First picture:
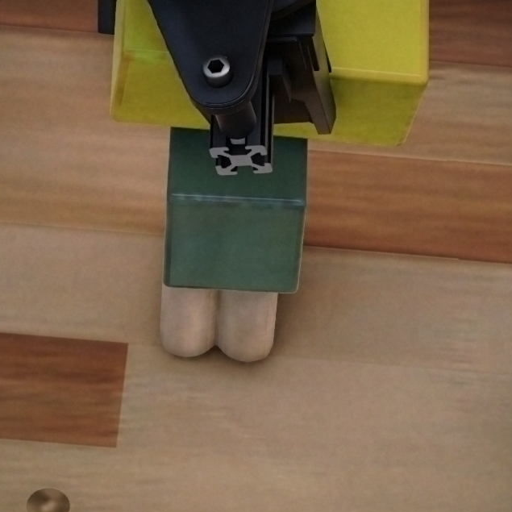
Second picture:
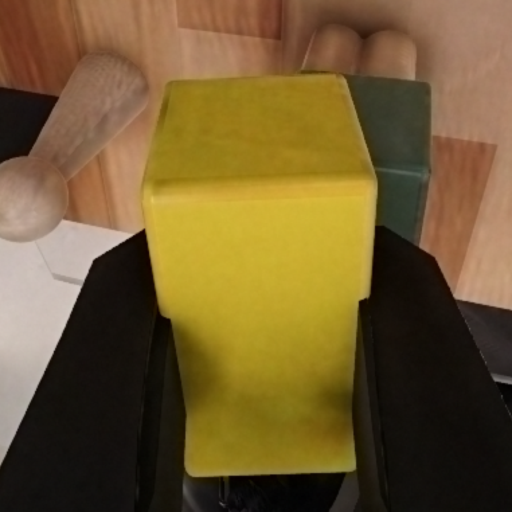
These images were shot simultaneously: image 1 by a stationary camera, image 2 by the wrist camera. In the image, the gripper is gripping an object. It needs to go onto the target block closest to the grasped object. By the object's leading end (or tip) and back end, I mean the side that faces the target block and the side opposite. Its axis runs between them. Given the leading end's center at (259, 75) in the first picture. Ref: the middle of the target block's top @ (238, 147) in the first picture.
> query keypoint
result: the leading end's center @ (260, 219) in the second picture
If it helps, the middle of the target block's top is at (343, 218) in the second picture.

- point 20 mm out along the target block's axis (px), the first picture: (243, 80)
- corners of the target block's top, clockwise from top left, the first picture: (172, 91), (309, 99), (307, 206), (164, 197)
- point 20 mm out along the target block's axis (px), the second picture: (328, 307)
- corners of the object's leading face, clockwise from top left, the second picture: (163, 76), (344, 68), (336, 330), (196, 335)
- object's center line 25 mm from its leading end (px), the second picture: (265, 335)
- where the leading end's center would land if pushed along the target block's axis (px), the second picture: (268, 193)
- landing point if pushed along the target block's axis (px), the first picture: (257, 97)

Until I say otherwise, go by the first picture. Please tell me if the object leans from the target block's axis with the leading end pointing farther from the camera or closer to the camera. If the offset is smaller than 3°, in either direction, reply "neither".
farther

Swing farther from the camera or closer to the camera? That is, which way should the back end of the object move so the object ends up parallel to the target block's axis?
farther

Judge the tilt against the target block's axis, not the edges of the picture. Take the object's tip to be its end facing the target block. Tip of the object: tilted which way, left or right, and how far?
5° to the left

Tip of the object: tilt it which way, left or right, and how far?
5° to the right

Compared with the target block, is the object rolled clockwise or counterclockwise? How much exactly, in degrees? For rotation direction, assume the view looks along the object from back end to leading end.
counterclockwise, 1°

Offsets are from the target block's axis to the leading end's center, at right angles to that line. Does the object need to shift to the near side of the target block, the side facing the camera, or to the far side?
near

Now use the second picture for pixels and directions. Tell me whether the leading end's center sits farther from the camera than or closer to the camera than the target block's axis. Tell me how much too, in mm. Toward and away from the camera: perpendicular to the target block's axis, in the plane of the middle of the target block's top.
closer, 1.2 mm

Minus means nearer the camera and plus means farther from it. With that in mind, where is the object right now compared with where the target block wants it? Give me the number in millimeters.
-1.2 mm
